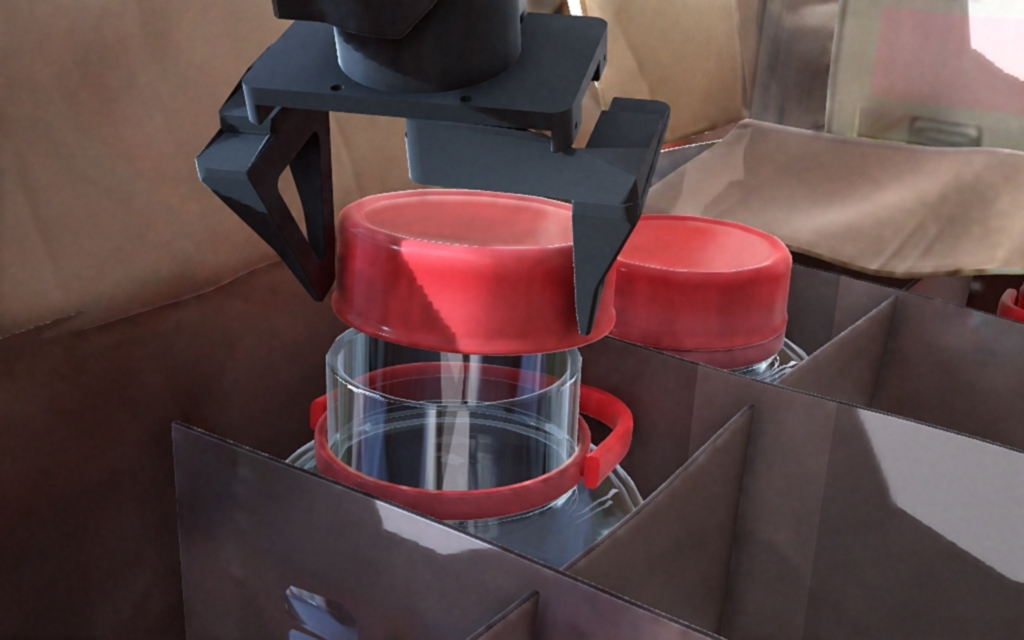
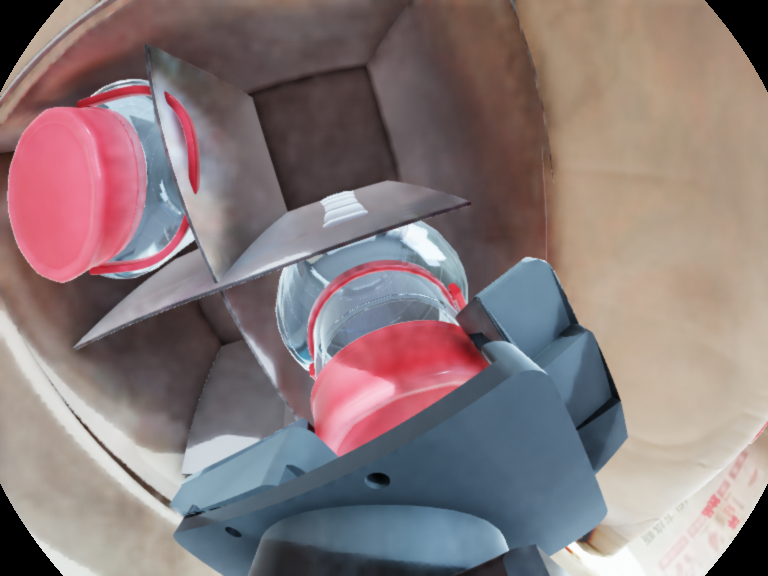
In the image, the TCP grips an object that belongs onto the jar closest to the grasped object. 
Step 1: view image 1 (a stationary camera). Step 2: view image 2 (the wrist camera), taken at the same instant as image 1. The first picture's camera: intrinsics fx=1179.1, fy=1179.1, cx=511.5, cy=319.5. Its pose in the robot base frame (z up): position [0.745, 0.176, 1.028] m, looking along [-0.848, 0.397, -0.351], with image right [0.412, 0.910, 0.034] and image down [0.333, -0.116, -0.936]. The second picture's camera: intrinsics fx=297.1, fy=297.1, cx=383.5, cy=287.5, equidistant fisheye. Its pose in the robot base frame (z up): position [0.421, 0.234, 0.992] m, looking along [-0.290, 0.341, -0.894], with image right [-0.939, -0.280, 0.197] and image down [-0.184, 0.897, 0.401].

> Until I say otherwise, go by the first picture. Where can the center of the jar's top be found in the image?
[455, 352]
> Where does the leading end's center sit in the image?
[474, 309]
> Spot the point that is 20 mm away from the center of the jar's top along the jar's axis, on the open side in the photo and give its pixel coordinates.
[456, 303]
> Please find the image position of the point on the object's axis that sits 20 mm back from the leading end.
[477, 259]
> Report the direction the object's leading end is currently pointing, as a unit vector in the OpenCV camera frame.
[-0.07, 0.95, 0.30]
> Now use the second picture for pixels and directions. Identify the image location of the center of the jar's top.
[396, 367]
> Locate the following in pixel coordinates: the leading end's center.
[404, 396]
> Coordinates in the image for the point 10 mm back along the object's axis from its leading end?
[409, 409]
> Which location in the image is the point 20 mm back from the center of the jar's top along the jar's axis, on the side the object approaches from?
[405, 389]
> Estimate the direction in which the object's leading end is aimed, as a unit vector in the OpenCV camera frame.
[-0.22, -0.46, 0.86]
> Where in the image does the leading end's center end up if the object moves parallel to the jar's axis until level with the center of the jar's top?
[398, 380]
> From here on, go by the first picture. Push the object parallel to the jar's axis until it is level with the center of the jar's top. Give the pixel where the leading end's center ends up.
[473, 345]
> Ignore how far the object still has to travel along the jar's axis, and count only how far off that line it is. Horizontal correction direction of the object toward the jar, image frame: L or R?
L
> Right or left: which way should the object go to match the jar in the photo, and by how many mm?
Left, 7 mm
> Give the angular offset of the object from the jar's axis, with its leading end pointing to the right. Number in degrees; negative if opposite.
-2.1
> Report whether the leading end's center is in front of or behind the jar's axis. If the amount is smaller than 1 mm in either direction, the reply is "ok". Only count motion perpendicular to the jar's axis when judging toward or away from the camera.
Behind
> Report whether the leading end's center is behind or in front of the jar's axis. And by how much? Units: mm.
8 mm behind
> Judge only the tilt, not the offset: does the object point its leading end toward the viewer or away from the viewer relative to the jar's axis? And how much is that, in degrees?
3.2° toward
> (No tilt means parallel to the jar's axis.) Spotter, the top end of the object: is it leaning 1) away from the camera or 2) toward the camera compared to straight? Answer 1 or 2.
1
